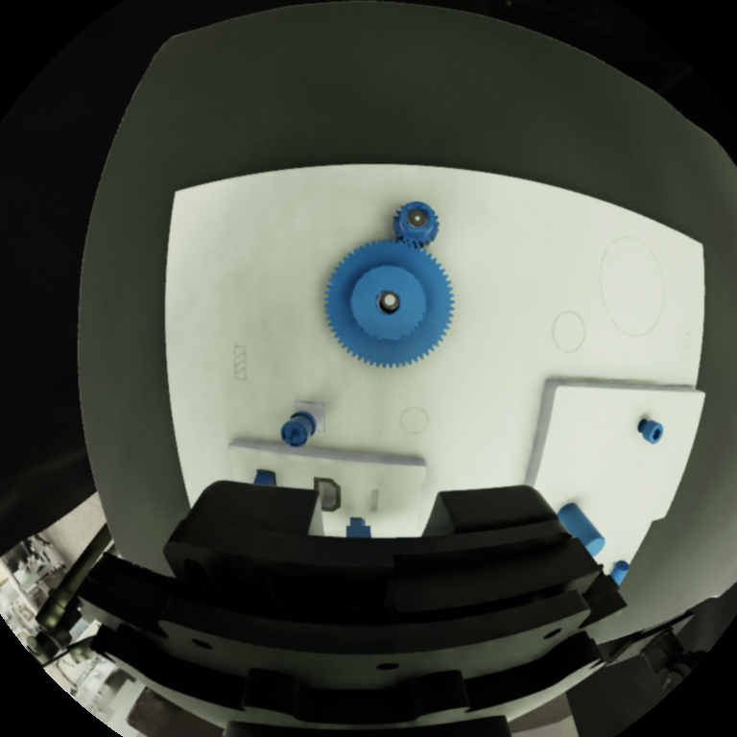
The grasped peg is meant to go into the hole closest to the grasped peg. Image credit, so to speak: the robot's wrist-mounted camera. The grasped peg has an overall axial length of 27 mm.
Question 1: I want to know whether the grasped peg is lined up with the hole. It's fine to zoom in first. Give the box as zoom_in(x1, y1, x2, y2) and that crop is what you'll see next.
zoom_in(300, 450, 430, 580)
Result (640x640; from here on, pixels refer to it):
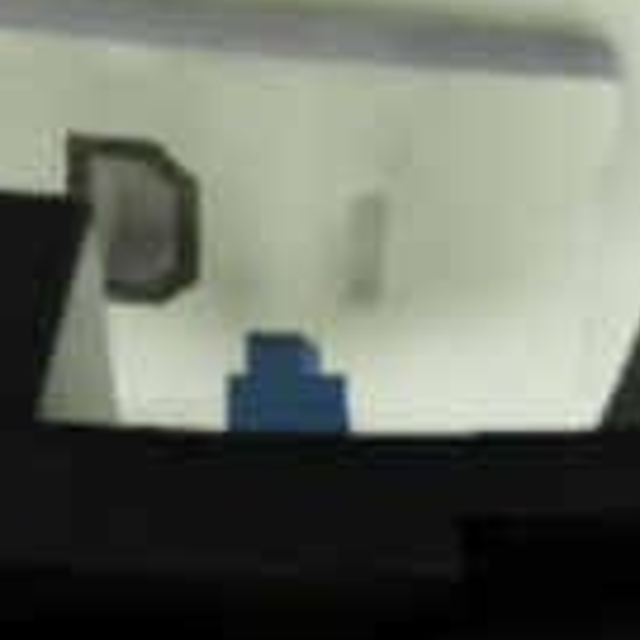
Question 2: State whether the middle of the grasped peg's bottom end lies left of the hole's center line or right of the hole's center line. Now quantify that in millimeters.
right, 22 mm
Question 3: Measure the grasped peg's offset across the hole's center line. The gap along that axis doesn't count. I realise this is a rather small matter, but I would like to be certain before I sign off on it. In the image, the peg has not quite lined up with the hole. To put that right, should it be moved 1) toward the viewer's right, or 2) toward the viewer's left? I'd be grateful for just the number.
2
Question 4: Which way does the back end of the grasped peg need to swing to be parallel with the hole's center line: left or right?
left
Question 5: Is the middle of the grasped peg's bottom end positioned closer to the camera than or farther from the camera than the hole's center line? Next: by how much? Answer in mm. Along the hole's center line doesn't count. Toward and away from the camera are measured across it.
farther, 7 mm
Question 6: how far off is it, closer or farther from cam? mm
farther, 7 mm
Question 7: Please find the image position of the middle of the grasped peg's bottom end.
(282, 389)
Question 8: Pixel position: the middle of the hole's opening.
(133, 225)
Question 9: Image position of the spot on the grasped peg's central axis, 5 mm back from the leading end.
(282, 417)
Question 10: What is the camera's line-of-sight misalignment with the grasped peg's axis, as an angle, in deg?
39°
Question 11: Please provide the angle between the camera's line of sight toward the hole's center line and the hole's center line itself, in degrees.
37°
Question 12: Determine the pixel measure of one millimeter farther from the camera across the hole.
6.7
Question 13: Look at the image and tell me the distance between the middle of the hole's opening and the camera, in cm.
18.1 cm
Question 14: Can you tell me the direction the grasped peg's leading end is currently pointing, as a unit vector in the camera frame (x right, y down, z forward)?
[-0.04, -0.15, 0.99]
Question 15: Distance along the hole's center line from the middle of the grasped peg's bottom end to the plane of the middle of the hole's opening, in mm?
13 mm
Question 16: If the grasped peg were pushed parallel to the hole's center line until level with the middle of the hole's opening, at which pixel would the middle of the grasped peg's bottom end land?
(295, 322)
